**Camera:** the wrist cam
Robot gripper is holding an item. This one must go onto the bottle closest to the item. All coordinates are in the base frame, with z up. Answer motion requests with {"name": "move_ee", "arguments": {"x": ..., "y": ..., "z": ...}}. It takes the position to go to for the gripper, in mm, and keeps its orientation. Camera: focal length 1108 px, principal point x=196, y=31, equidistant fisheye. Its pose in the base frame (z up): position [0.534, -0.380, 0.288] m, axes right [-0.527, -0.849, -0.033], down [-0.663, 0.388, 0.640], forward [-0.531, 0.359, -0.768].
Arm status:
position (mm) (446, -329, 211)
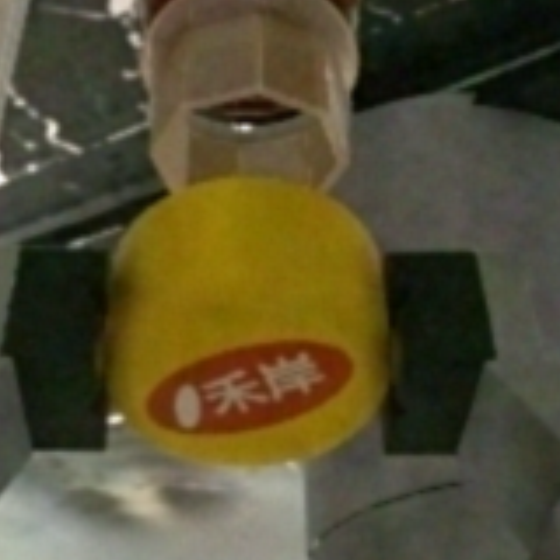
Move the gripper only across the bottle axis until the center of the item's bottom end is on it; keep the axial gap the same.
{"name": "move_ee", "arguments": {"x": 446, "y": -329, "z": 211}}
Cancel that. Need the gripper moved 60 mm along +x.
{"name": "move_ee", "arguments": {"x": 506, "y": -329, "z": 211}}
